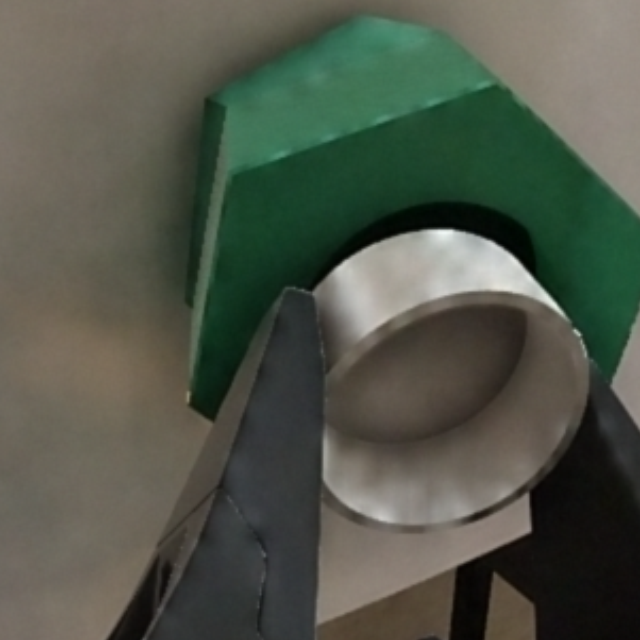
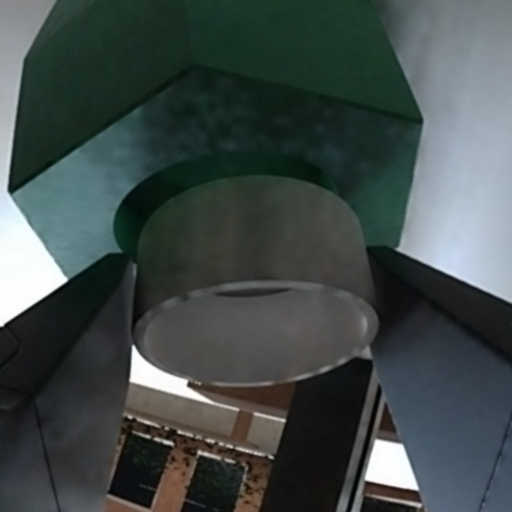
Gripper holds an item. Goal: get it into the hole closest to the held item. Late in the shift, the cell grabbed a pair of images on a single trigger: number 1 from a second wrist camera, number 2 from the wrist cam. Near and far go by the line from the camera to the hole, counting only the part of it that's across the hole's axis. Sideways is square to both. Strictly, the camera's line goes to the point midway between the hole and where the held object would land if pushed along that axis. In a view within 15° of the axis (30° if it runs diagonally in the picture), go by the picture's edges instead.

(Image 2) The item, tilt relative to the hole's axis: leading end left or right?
Right
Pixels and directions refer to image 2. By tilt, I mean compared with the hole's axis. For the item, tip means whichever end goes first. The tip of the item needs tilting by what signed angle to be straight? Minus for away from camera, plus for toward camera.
+2°
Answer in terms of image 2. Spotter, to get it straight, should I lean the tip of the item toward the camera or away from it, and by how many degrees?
Toward the camera, 2°
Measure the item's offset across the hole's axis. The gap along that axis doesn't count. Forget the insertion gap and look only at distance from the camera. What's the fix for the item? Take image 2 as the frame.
Move it away from the camera.
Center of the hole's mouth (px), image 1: (430, 327)
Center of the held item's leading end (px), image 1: (411, 342)
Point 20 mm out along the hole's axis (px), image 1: (460, 402)
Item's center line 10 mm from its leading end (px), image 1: (430, 381)
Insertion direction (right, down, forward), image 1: [-0.08, -0.39, 0.92]
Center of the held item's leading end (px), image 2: (250, 239)
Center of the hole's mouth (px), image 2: (228, 225)
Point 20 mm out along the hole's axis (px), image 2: (242, 329)
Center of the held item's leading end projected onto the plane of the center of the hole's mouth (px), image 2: (247, 220)
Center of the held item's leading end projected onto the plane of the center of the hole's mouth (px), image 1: (406, 328)
